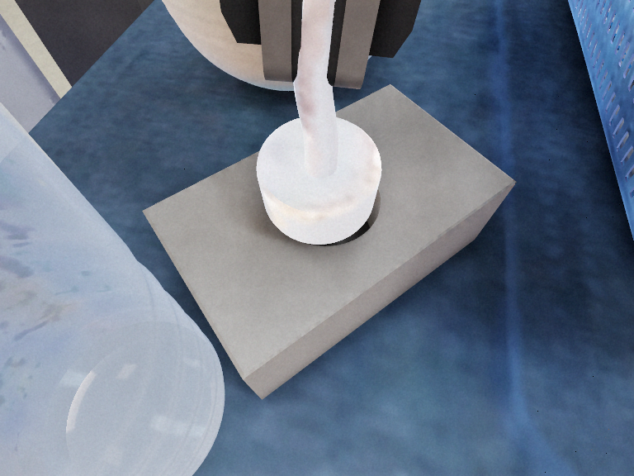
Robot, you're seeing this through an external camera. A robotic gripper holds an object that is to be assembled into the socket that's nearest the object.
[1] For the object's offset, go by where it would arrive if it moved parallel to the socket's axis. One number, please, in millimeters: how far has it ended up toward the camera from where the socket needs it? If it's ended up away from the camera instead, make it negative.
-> +1.7 mm
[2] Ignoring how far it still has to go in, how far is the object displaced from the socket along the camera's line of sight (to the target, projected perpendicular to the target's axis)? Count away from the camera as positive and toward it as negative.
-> -1.7 mm
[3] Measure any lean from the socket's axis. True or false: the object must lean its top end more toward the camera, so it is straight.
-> False
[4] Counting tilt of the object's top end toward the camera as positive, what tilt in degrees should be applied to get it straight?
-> -5°
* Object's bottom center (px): (318, 197)
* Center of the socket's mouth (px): (325, 197)
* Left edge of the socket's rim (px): (269, 196)
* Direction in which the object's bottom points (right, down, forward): [0.00, 0.43, 0.90]
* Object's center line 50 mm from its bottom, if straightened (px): (320, 16)
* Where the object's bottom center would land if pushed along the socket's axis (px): (318, 202)
